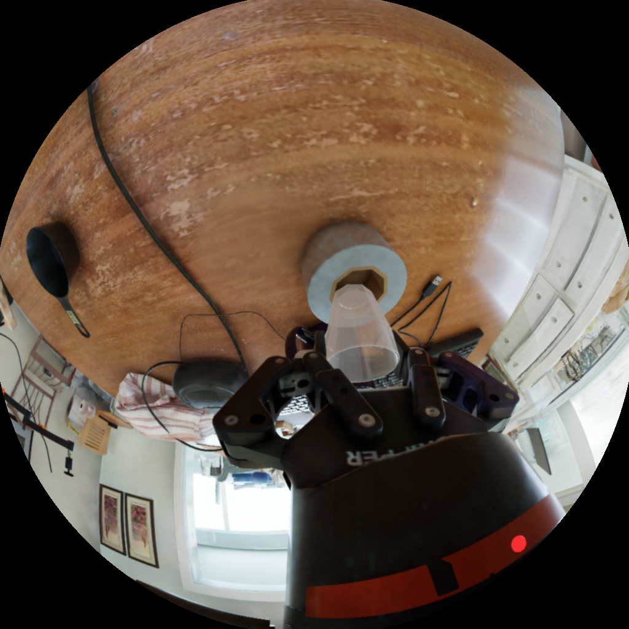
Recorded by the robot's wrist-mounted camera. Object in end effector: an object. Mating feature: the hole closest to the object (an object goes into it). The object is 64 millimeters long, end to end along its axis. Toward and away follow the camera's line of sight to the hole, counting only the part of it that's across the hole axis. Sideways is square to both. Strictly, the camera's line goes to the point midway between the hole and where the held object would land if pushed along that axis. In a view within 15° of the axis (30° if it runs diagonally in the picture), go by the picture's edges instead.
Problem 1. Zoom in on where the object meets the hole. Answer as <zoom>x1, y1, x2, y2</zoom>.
<zoom>260, 250, 420, 410</zoom>
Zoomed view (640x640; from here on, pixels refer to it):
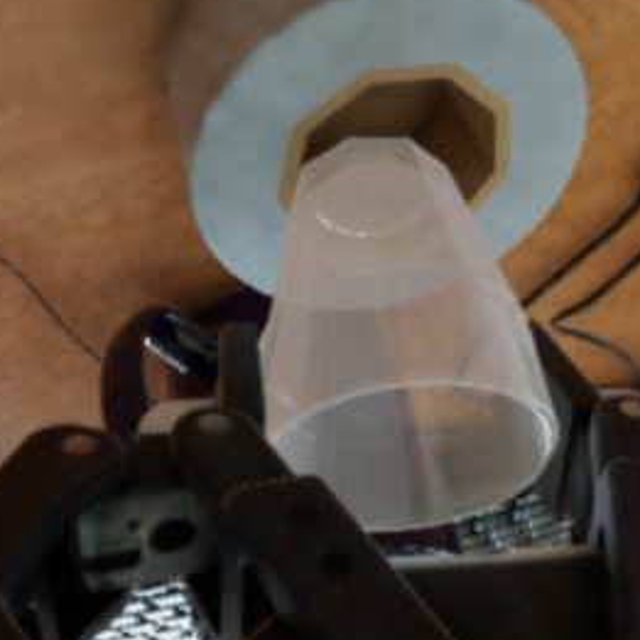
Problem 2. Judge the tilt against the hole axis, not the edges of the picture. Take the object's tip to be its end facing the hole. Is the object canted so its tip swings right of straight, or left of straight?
Right
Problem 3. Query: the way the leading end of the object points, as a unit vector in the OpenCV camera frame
[0.01, -0.74, 0.67]
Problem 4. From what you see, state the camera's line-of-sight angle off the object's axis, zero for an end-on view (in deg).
44.2°
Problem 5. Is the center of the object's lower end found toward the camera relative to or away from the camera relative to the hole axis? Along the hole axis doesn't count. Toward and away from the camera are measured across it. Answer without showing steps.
Toward
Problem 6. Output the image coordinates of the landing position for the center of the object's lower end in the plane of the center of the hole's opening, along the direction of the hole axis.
(359, 168)
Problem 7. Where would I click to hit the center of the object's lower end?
(370, 194)
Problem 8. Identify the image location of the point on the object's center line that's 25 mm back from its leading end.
(384, 286)
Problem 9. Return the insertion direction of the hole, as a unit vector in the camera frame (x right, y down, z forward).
[-0.14, -0.70, 0.70]
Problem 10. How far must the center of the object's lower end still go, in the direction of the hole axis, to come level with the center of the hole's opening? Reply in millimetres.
8.7 mm
